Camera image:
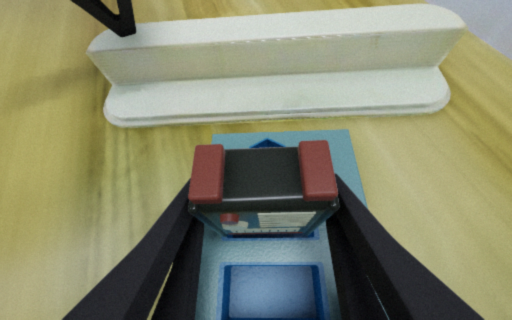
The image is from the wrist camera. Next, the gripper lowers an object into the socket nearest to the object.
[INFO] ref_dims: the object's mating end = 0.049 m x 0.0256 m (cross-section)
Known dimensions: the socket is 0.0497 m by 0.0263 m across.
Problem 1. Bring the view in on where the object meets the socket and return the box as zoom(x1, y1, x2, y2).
zoom(180, 80, 380, 280)
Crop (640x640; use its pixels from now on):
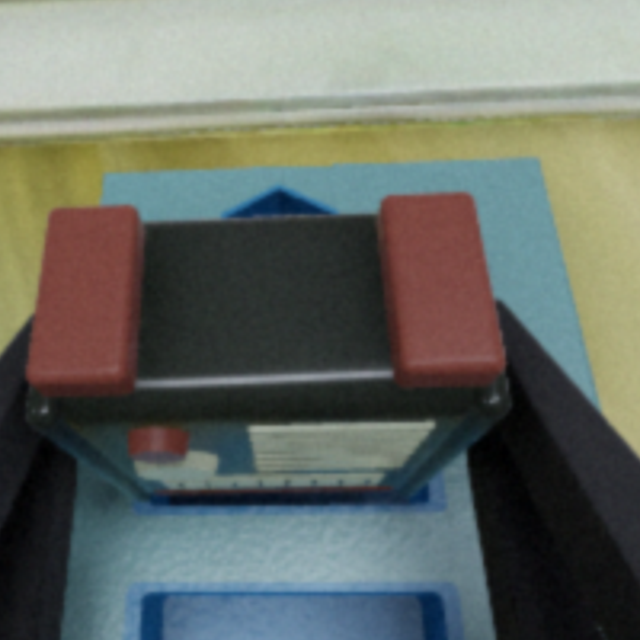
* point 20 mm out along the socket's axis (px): (284, 399)

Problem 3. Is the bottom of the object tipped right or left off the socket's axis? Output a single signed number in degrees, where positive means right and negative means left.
0
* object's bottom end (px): (271, 428)
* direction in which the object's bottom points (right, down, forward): [0.06, 0.46, 0.89]
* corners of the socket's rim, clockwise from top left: (156, 364), (413, 359), (431, 504), (147, 506)
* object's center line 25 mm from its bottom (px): (268, 389)

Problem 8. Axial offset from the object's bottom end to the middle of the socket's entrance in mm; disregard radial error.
Can't tell exactly when looking along the axis: probably 0 to 13 mm. A look from the side would settle it.
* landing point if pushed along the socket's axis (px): (271, 429)
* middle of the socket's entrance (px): (285, 430)
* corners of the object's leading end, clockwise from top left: (145, 366), (396, 359), (412, 496), (137, 502)
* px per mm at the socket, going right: 5.4

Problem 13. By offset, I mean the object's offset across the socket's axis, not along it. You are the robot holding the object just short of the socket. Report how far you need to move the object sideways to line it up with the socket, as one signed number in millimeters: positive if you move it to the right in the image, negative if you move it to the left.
+2.6 mm
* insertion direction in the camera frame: [0.06, 0.47, 0.88]
